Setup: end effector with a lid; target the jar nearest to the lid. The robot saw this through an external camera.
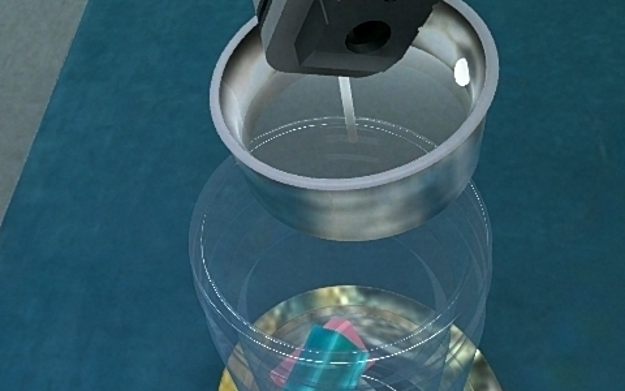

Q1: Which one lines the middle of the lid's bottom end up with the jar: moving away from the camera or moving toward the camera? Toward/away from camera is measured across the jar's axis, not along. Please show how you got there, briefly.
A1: Bottom at (353, 141), jar at (329, 226)
Gap along the axis ≈ 10.0 mm
Pushed straight in, it lands at (354, 168)
Its miss has a component of 56.1 px away from the camera
Scale that way ≈ 3.9 px/mm
Offset = 56.1 / 3.9 = 14.4 mm
=> toward

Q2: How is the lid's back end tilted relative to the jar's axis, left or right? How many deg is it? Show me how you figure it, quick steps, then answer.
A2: Bottom at (353, 141)
10 mm back along its center line: (348, 111)
If it were straight, that would be at (352, 110)
The difference has a component of 3.5 px left
At about 5.33 px/mm, that's 3.5 / 5.33 = 0.7 mm
Its back end leans asin(0.7 / 10) = 4° that way, so its bottom points right
=> left, 4°

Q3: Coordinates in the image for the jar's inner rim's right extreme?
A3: (471, 219)

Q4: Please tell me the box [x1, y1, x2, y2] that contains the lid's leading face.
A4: [241, 55, 480, 240]
